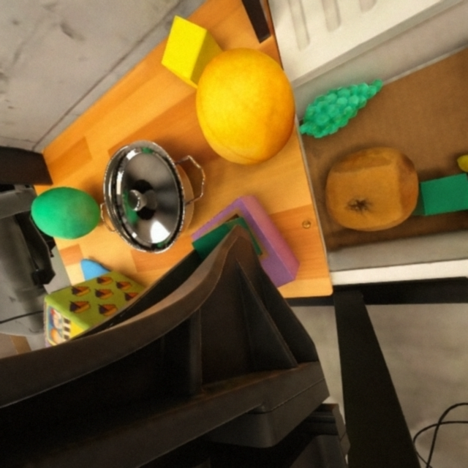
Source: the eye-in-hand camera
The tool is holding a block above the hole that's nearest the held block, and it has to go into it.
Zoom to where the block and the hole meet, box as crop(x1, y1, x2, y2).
crop(180, 180, 310, 310)
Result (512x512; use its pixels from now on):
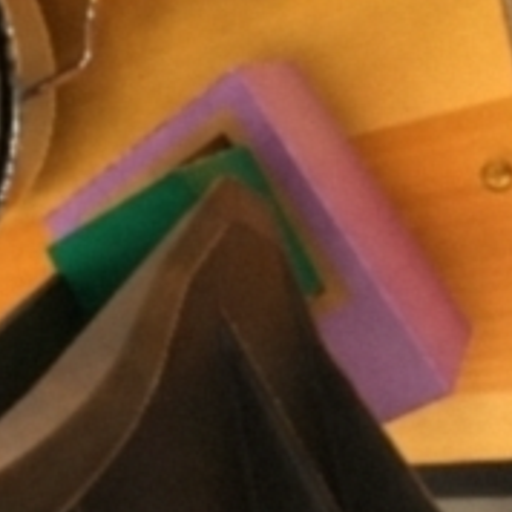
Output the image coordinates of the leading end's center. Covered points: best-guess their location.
[222, 245]
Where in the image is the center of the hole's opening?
[206, 255]
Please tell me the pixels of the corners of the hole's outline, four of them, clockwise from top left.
[97, 224], [223, 130], [328, 290], [190, 369]
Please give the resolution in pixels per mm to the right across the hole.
4.8
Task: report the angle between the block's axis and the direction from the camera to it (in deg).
28°
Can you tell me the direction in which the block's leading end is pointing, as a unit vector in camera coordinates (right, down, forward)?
[0.41, -0.22, 0.89]
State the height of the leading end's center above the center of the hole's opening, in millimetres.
0.5 mm
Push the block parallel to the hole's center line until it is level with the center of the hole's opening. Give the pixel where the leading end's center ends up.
[223, 244]
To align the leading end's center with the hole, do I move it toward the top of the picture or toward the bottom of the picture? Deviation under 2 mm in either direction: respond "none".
Down
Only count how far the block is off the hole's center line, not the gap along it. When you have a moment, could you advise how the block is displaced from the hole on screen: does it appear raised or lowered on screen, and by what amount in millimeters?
Raised, 2.7 mm
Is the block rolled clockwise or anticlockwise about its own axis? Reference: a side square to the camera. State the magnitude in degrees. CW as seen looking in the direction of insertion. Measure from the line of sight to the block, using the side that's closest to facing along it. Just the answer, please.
Clockwise, 5°
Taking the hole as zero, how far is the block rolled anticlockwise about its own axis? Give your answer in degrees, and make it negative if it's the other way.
-5
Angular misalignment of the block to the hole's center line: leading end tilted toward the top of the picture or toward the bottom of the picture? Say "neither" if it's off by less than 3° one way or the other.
neither
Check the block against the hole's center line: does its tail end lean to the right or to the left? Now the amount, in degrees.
0°
